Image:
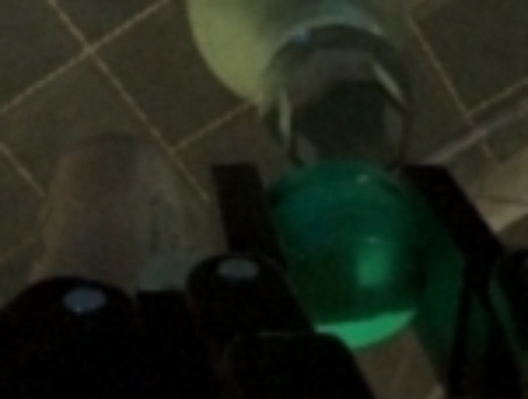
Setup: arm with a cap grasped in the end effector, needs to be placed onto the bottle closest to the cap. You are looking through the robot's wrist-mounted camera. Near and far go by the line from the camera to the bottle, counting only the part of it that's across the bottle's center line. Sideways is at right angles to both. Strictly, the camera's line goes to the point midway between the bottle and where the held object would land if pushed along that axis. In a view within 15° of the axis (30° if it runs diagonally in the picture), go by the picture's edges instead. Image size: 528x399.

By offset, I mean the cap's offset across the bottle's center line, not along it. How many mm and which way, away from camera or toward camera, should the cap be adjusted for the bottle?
9.2 mm toward the camera.

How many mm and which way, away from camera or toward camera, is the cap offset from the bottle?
9.2 mm away from the camera.

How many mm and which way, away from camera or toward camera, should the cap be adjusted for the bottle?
9.2 mm toward the camera.

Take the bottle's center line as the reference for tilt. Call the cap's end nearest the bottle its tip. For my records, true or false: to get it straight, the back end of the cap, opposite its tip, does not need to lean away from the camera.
True

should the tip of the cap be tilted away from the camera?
yes

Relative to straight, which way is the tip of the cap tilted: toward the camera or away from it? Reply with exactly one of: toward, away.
toward

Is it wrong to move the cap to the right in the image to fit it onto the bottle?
No

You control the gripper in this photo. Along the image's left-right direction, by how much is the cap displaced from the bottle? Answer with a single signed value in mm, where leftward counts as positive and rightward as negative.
+7.0 mm
